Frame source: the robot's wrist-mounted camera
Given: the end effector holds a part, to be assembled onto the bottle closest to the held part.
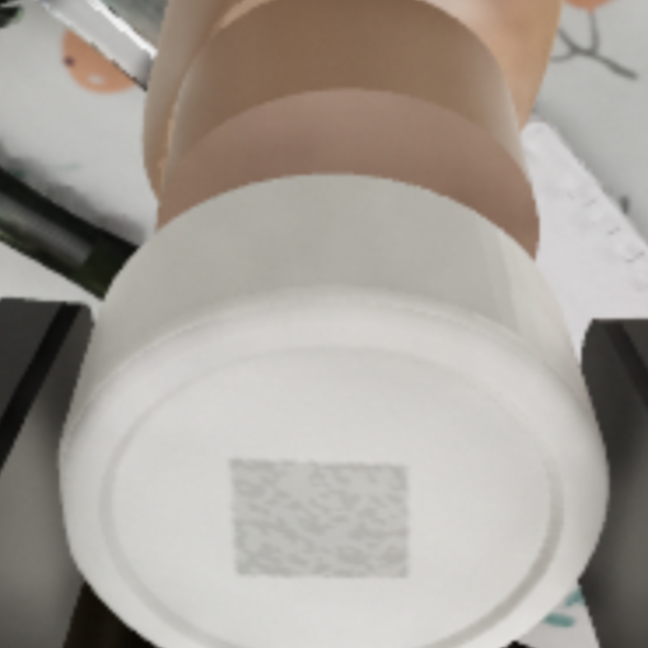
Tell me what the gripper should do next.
Swing the part's rear end 13° away from the viewer, pivoting on its leading end. Shift the part 2 mm to the right and 2 mm toward the viewer. Then slide it straight on.
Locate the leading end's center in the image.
[330, 388]
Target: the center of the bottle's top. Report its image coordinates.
[348, 249]
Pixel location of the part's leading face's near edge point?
[326, 171]
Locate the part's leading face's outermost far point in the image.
[335, 556]
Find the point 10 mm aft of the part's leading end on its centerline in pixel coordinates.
[331, 463]
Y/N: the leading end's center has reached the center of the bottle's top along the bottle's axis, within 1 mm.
No
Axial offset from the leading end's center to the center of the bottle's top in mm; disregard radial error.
16 mm
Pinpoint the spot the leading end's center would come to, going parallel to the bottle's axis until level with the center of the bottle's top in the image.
[330, 261]
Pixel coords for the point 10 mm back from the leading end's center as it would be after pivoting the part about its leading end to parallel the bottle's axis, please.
[331, 482]
